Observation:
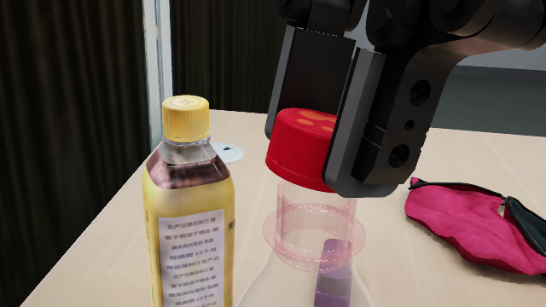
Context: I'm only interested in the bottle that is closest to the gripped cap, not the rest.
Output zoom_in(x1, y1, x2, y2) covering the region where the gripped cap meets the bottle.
zoom_in(250, 80, 430, 260)
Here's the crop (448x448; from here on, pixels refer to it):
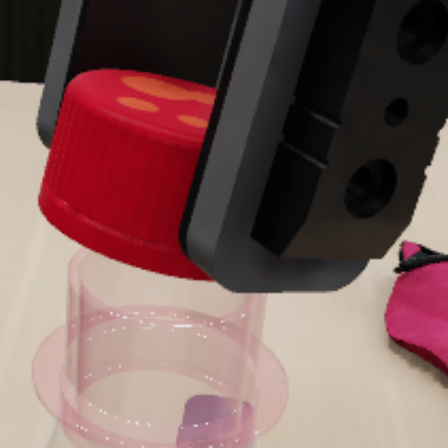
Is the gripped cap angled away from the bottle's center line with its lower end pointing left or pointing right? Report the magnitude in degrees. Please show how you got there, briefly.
Lower end at [155, 228]
10 mm back along its center line: [177, 151]
If it were straight, that would be at [162, 152]
The difference has a component of 14.2 px right
At about 8.54 px/mm, that's 14.2 / 8.54 = 1.7 mm
Its rear end leans asin(1.7 / 10) = 10° that way, so its lower end points left
=> Left, 10 degrees
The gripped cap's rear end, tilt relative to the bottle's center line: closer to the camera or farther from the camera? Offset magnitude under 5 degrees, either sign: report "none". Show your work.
Lower end at [155, 228]
10 mm back along its center line: [177, 151]
If it were straight, that would be at [162, 152]
The difference has a component of 4.1 px farther from the camera
At about 3.31 px/mm, that's 4.1 / 3.31 = 1.2 mm
Its rear end leans asin(1.2 / 10) = 7° that way, so its lower end points closer to the camera
=> Farther
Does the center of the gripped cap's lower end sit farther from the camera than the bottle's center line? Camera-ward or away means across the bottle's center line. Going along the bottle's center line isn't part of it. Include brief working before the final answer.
Lower end at [155, 228], bottle at [167, 272]
Gap along the axis ≈ 6.6 mm
Pushed straight on, it lands at [151, 275]
Its miss has a component of 4.6 px closer to the camera
Scale that way ≈ 3.93 px/mm
Offset = 4.6 / 3.93 = 1.2 mm
=> No
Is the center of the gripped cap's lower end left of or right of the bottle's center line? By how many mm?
Left, 1.9 mm
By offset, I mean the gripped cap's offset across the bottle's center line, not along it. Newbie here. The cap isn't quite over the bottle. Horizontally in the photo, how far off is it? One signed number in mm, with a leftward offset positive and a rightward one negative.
+1.9 mm
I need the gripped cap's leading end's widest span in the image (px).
245 px
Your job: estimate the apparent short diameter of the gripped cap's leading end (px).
81 px
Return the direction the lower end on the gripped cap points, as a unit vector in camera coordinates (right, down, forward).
[-0.23, 0.92, 0.31]
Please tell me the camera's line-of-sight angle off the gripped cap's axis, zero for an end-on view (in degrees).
71 degrees
